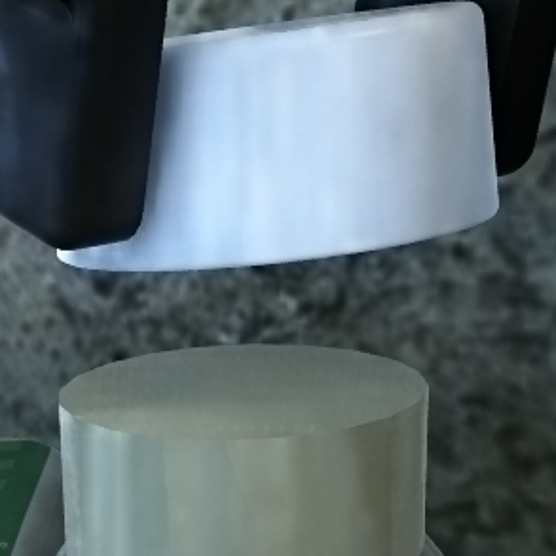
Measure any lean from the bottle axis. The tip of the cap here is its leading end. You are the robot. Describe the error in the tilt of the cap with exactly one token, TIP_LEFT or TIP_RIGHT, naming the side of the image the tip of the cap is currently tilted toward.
TIP_RIGHT
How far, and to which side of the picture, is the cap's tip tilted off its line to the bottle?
3° to the right
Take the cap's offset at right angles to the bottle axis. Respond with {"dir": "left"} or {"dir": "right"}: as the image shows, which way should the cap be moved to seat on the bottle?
{"dir": "left"}
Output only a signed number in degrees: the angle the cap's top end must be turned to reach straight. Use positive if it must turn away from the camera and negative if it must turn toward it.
-3
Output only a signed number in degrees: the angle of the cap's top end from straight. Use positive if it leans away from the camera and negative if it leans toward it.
3
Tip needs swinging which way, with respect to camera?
Away from the camera.
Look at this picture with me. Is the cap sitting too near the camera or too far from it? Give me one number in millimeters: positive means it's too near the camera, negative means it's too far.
-2.4 mm
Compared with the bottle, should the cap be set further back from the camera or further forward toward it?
Further forward
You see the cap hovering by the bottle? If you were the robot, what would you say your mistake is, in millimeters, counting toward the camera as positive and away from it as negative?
-2.4 mm
